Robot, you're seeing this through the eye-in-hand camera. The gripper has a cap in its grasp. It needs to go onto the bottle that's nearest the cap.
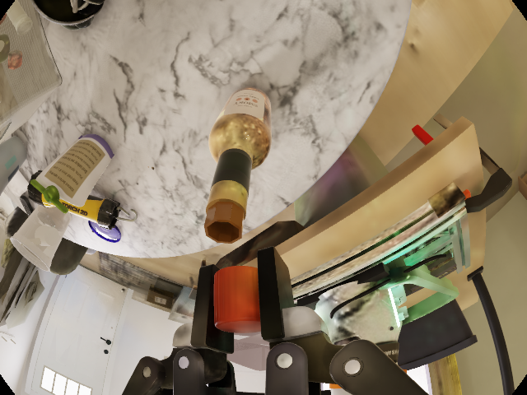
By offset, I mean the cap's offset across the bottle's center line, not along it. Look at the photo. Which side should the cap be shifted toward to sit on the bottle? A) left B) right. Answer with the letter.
A

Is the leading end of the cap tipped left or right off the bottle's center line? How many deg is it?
3° left

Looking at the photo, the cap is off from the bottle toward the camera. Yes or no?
No

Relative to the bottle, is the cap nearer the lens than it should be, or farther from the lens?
Farther

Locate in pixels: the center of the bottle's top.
[223, 232]

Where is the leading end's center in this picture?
[242, 278]

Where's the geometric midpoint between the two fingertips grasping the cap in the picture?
[245, 267]

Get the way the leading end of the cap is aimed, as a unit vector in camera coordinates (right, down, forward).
[-0.05, -0.67, 0.74]

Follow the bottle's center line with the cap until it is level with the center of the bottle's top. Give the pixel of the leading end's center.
[245, 238]

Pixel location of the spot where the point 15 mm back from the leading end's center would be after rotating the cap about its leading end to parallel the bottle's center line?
[239, 311]
